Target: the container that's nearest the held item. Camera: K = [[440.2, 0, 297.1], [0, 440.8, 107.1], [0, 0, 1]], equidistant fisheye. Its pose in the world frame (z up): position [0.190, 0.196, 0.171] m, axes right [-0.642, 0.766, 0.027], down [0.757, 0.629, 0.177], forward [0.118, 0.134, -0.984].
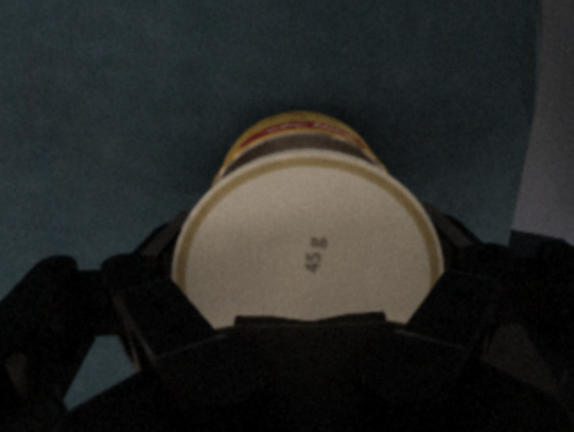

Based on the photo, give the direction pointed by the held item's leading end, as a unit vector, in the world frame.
[0.13, 0.15, -0.98]
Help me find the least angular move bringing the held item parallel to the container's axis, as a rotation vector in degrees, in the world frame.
[-9, 7, 0]
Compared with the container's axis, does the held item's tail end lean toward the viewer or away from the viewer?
Toward
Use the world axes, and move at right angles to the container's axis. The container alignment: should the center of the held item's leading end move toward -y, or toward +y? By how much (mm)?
-y, 0.2 mm
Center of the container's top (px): [303, 226]
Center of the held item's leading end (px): [308, 278]
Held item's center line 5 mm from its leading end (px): [308, 284]
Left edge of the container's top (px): [204, 233]
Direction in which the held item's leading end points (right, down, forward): [0.00, 0.02, 1.00]
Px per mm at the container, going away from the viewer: 2.5
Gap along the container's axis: 34.2 mm
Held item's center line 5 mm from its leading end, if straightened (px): [308, 287]
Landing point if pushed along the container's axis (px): [303, 227]
